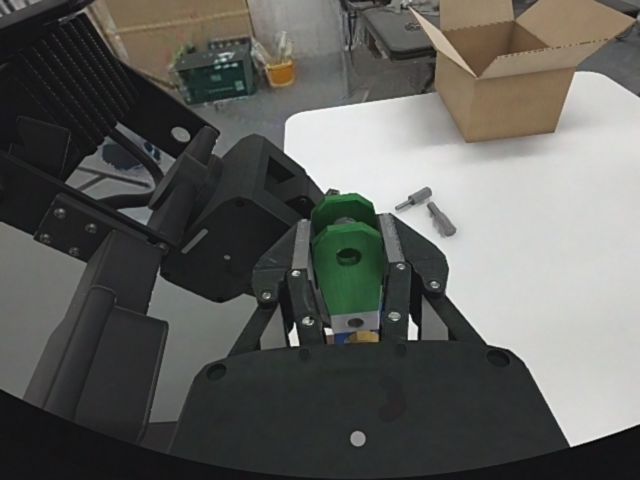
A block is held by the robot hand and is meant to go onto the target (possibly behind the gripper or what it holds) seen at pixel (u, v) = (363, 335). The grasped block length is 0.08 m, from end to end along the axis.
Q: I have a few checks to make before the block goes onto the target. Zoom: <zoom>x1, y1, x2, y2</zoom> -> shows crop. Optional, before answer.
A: <zoom>300, 250, 420, 370</zoom>
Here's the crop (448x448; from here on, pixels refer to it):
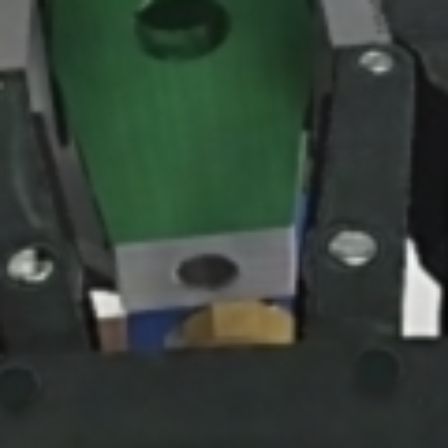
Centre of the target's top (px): (235, 319)
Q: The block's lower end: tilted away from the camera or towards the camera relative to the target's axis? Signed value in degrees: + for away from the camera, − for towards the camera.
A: 0
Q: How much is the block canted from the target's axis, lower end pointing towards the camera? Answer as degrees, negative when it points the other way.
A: 0
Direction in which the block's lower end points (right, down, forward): [0.12, 0.70, 0.70]
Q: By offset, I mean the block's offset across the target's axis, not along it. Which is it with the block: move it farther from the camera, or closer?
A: Move it farther from the camera, 3.4 mm.
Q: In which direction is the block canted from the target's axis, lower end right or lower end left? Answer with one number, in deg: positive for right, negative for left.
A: 0
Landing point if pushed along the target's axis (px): (212, 339)
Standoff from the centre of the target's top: 26.1 mm
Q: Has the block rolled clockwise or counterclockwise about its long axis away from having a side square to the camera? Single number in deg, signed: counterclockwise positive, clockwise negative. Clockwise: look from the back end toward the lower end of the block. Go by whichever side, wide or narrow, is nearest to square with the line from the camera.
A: 1
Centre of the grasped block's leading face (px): (202, 250)
